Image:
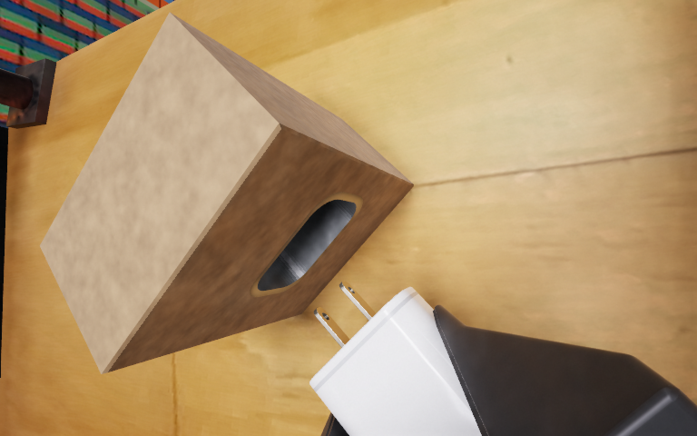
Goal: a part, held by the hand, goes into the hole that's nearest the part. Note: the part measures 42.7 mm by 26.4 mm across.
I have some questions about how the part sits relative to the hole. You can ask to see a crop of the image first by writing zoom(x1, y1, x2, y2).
zoom(190, 96, 530, 436)
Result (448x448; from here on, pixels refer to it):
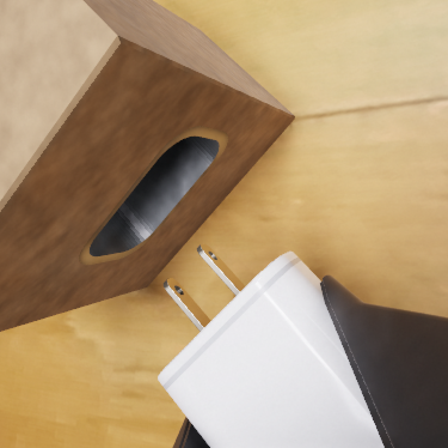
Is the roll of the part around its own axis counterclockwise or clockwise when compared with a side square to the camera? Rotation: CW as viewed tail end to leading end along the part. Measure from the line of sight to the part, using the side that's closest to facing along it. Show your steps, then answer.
Across its leading end, its midline runs from [165, 282] to [202, 243]
Square to the camera, that would run from [162, 282] to [204, 244]
So it's rolled about 20° counterclockwise
Answer: Counterclockwise
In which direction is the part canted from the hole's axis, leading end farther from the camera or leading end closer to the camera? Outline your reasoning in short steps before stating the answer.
If it were straight, the part would be seen about 75° from end-on
It's seen about 79° from end-on
Its tail end leans 79 - 75 = 4° farther from the camera, so its leading end points closer to the camera
Answer: Closer
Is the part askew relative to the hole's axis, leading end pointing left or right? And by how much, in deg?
1 degree left
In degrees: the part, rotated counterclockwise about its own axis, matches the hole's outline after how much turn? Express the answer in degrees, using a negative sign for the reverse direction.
7
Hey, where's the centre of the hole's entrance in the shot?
[156, 198]
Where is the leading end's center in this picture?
[183, 263]
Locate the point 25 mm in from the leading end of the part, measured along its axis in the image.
[251, 341]
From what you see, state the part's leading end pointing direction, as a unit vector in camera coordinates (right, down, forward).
[-0.66, -0.69, 0.30]
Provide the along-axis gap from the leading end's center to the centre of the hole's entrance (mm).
18.5
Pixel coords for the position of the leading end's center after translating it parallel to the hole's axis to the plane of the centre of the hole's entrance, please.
[140, 211]
